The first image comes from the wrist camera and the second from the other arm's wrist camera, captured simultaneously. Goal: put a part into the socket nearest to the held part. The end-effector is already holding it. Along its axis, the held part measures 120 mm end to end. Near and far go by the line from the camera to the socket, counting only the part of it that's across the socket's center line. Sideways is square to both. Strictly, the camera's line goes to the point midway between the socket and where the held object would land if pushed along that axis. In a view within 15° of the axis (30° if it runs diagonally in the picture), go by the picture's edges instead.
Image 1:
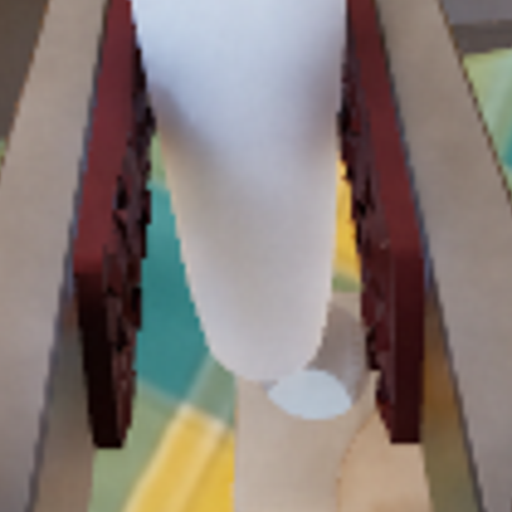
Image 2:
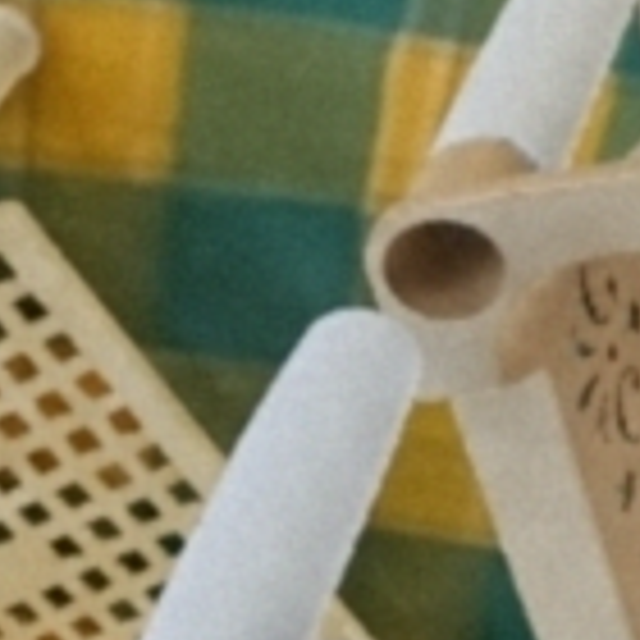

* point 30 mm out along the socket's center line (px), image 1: [319, 286]
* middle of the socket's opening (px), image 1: [313, 357]
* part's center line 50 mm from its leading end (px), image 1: [250, 145]
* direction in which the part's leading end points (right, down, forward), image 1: [0.11, 0.57, 0.81]
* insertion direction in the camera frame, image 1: [0.09, 0.53, 0.84]
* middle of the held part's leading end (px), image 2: [362, 358]
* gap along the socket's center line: 16.2 mm
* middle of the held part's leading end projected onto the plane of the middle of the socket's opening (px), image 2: [395, 282]
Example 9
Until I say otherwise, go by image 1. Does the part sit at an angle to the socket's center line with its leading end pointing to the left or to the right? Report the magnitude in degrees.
right, 1°
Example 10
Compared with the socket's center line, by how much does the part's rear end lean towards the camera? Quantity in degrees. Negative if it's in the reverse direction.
-3
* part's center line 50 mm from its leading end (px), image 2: [231, 633]
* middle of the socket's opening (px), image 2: [444, 270]
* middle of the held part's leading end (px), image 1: [263, 323]
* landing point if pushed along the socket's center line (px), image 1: [264, 359]
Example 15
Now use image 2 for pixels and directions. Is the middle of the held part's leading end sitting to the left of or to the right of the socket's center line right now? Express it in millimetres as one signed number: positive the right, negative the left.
-5.2
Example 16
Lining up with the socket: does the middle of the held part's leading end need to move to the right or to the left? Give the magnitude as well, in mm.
right, 5.2 mm
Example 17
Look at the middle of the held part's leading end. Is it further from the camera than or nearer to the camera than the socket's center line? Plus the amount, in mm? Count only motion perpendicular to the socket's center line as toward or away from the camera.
further, 4.3 mm
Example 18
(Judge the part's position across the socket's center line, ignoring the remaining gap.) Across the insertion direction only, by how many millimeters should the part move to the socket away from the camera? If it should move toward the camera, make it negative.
-4.3 mm
